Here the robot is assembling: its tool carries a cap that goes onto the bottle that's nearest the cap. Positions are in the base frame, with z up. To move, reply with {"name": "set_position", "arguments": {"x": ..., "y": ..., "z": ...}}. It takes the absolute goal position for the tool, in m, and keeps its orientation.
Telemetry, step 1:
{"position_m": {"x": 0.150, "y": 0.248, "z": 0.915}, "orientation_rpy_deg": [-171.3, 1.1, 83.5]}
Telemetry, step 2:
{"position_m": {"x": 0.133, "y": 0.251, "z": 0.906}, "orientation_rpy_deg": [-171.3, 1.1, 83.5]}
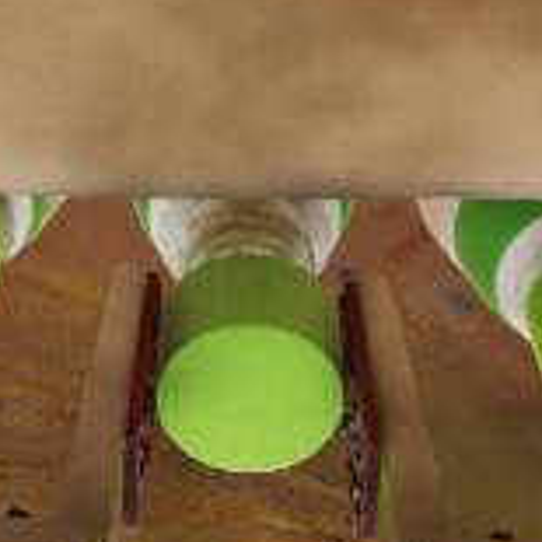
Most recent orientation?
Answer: [-171.3, 1.1, 83.5]

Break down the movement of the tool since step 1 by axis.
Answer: {"x": -0.017, "y": 0.003, "z": -0.009}

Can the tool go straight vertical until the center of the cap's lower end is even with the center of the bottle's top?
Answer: {"name": "set_position", "arguments": {"x": 0.133, "y": 0.251, "z": 0.891}}

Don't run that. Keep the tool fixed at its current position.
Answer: {"name": "set_position", "arguments": {"x": 0.133, "y": 0.251, "z": 0.906}}
